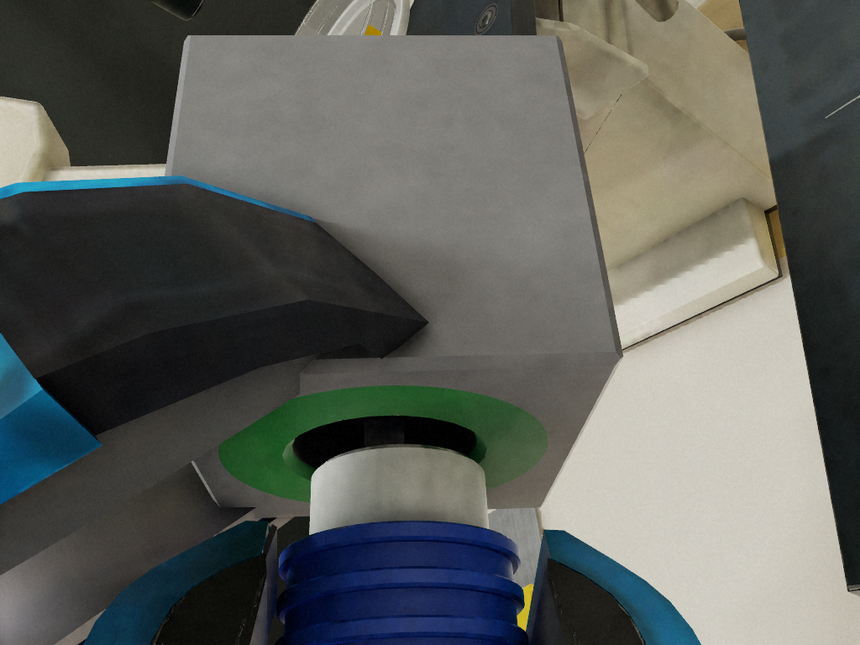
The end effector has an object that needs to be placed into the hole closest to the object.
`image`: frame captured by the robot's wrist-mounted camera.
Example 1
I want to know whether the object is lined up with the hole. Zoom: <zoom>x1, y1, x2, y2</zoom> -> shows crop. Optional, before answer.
<zoom>210, 255, 600, 645</zoom>
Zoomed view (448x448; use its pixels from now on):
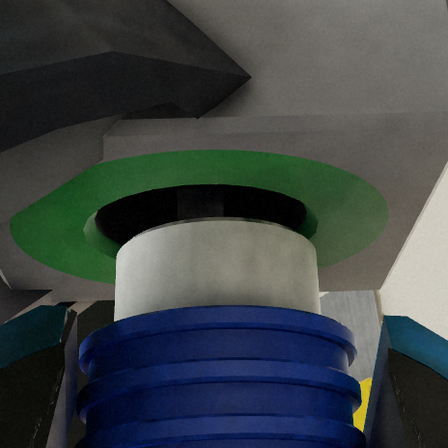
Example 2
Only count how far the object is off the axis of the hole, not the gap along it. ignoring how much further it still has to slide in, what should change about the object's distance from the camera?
make it closer
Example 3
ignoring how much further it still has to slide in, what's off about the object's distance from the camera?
it's too far
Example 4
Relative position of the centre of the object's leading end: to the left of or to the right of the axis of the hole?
Right
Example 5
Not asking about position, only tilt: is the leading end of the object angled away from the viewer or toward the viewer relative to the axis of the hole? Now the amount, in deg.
1° away
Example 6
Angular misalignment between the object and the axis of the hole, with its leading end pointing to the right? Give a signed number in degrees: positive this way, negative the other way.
1
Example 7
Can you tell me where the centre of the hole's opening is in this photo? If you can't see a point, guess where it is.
[200, 230]
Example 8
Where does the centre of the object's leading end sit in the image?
[216, 253]
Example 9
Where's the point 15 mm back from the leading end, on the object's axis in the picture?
[218, 346]
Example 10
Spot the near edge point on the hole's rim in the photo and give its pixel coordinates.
[197, 185]
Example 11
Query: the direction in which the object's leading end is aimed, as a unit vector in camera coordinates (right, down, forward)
[-0.04, -0.86, 0.52]
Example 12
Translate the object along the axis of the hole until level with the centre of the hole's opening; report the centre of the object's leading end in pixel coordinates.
[216, 245]
